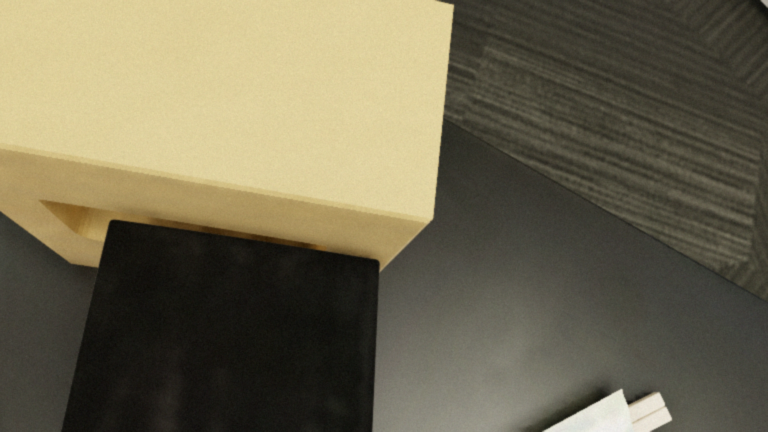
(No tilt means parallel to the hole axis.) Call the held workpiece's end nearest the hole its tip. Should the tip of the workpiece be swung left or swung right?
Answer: It should be swung right.
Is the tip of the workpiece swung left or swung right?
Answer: It's swung left.
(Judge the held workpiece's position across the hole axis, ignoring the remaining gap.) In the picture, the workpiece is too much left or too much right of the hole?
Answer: Too much right
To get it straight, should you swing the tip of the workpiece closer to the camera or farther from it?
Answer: closer
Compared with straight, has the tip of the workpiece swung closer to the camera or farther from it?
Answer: farther
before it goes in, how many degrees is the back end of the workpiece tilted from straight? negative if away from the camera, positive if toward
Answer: +7°
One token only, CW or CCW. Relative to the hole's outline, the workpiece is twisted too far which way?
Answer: CW
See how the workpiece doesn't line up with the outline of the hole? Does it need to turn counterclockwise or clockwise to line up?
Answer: counterclockwise
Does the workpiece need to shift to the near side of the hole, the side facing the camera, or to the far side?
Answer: far
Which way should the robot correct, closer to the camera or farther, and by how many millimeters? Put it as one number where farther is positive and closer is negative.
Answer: +4.1 mm
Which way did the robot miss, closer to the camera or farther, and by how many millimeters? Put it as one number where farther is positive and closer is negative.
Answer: -4.1 mm
